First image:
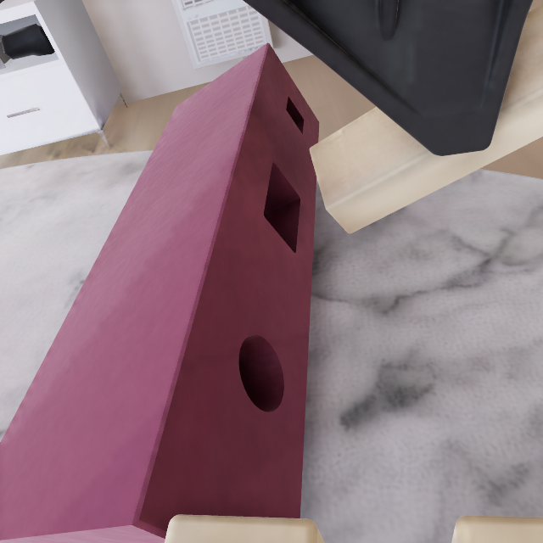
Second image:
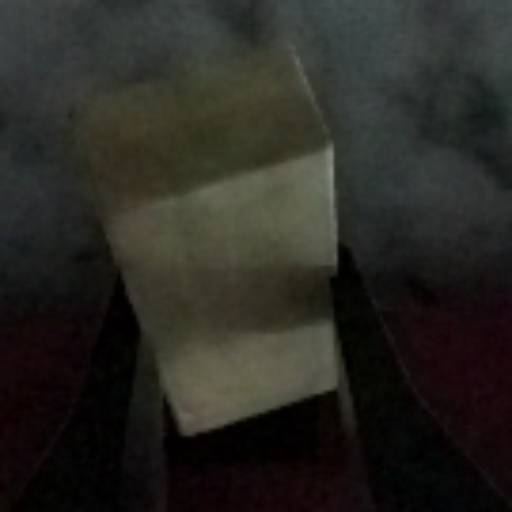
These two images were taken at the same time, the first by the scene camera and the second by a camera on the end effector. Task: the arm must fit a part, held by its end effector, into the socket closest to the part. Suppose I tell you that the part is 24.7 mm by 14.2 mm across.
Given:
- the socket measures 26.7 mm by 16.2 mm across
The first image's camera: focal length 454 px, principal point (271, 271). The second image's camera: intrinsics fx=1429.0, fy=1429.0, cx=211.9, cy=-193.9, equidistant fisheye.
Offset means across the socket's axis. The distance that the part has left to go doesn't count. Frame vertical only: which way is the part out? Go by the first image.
Toward the bottom

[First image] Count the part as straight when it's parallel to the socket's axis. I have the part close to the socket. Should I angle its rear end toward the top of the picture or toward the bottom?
Bottom

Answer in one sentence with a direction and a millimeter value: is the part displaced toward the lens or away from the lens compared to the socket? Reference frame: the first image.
It is displaced 1.0 mm away from the lens.

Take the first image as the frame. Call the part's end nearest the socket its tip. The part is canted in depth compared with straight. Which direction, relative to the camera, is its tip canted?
Toward the camera

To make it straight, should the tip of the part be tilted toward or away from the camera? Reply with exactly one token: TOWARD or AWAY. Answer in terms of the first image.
AWAY
